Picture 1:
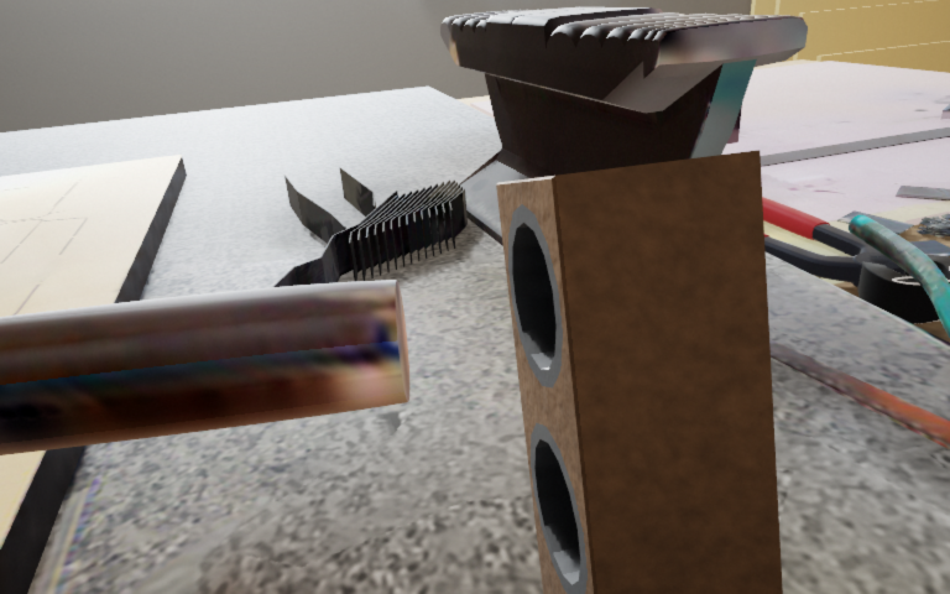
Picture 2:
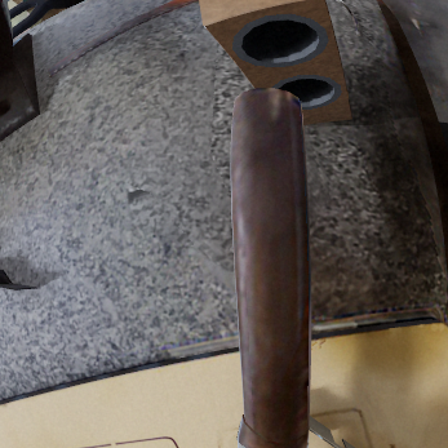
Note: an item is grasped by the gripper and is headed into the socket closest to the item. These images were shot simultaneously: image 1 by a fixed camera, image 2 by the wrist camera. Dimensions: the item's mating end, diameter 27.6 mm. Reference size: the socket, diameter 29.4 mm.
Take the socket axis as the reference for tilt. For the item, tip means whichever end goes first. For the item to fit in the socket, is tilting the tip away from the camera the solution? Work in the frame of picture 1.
Yes

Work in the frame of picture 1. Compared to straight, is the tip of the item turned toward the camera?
Yes

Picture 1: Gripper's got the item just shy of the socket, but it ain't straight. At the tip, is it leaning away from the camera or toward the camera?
Toward

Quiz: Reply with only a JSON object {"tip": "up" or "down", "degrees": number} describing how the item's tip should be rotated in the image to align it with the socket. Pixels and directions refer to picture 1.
{"tip": "up", "degrees": 3}

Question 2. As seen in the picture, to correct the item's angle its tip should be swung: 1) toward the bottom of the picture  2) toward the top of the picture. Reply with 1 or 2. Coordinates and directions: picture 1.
2

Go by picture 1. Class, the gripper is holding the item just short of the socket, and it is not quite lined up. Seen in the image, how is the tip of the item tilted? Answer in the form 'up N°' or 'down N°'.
down 3°

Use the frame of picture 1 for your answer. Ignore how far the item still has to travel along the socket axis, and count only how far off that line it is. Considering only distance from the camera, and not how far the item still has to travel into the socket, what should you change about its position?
Move it closer to the camera

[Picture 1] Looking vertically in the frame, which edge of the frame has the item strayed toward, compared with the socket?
The bottom edge
